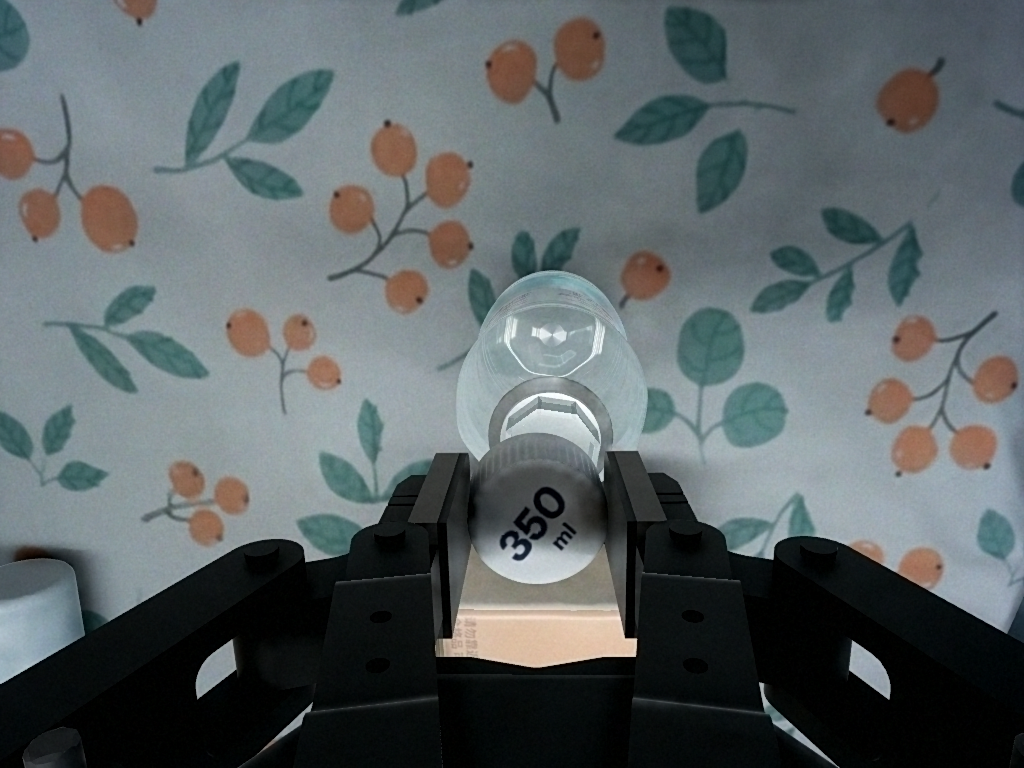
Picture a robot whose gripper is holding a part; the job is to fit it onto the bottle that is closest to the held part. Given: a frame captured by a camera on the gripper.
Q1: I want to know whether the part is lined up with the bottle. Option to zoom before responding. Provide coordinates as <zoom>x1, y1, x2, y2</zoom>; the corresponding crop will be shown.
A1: <zoom>410, 390, 620, 600</zoom>
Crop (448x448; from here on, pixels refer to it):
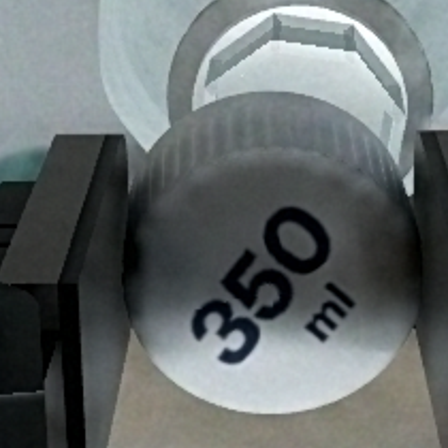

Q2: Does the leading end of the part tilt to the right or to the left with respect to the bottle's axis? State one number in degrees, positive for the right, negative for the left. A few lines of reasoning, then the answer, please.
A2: Leading end at (267, 219)
10 mm back along its center line: (272, 266)
If it were straight, that would be at (264, 259)
The difference has a component of 8.1 px to the right
At about 10.11 px/mm, that's 8.1 / 10.11 = 0.8 mm
Its back end leans asin(0.8 / 10) = 5° that way, so its leading end points to the left
So: -5

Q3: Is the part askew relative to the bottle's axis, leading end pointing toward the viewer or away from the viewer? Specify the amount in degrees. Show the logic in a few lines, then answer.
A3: Leading end at (267, 219)
10 mm back along its center line: (272, 266)
If it were straight, that would be at (264, 259)
The difference has a component of 6.9 px away from the viewer
At about 9.33 px/mm, that's 6.9 / 9.33 = 0.7 mm
Its back end leans asin(0.7 / 10) = 4° that way, so its leading end points toward the viewer
So: 4° toward

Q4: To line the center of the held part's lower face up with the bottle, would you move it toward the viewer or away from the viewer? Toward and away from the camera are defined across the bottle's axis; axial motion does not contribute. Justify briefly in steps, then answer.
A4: Leading end at (267, 219), bottle at (298, 141)
Gap along the axis ≈ 13.1 mm
Pushed straight on, it lands at (270, 174)
Its miss has a component of 33.6 px away from the viewer
Scale that way ≈ 8.33 px/mm
Offset = 33.6 / 8.33 = 4.0 mm
So: Toward

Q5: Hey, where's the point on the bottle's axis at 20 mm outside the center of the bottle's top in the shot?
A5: (297, 211)

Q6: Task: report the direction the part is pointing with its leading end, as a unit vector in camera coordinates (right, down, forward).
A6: [-0.02, -0.32, 0.95]

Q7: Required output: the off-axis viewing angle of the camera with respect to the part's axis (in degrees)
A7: 28

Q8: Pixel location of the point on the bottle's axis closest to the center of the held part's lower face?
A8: (298, 185)
